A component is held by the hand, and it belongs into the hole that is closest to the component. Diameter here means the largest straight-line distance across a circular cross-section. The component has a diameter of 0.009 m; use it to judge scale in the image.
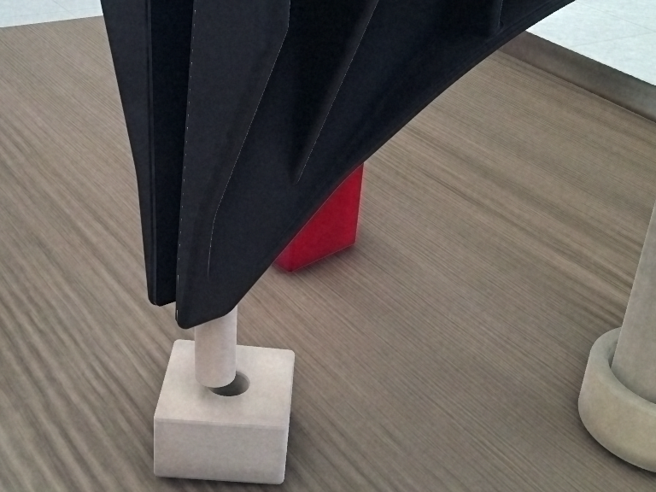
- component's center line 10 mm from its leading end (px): [215, 338]
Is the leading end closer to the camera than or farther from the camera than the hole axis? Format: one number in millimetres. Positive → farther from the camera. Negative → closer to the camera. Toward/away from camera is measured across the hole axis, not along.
-2.7
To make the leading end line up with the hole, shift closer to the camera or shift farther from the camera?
farther
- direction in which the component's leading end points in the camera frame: [-0.06, 0.86, 0.50]
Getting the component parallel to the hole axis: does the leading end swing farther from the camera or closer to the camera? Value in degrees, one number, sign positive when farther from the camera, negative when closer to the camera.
-1
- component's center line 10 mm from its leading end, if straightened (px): [216, 338]
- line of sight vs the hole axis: 53 degrees
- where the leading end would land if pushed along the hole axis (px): [214, 388]
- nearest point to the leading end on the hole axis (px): [228, 368]
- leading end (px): [215, 375]
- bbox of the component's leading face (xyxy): [194, 363, 235, 388]
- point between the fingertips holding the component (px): [189, 306]
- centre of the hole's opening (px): [228, 381]
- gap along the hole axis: 3.5 mm
